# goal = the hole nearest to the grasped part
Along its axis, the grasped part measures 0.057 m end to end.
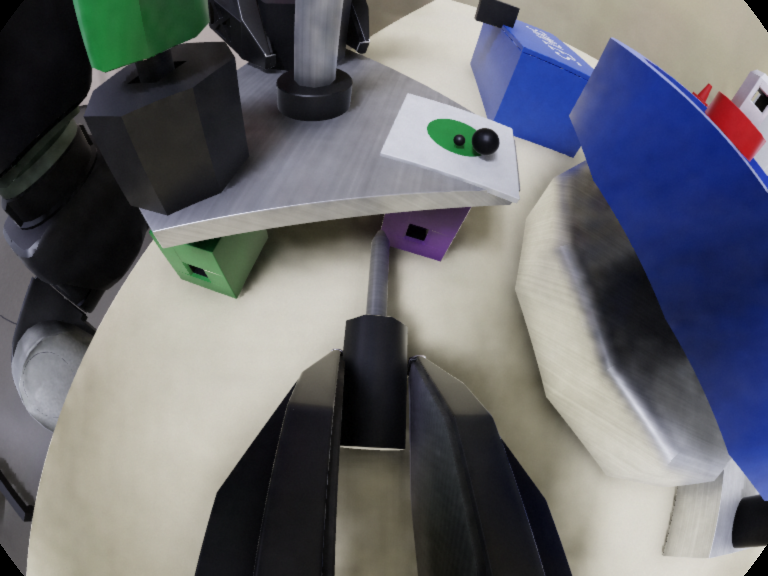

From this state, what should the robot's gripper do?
Swing the grasped part's back end 11° left and 2° to the far side, pivoting on its leading end. Move the grasped part 10.2 mm right and 4.3 mm to the far side. Then slide it straight in.
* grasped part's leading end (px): (381, 231)
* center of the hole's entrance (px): (416, 233)
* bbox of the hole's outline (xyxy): [405, 224, 428, 242]
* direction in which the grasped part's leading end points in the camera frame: [0.04, -0.86, 0.51]
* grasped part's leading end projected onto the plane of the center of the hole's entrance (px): (386, 215)
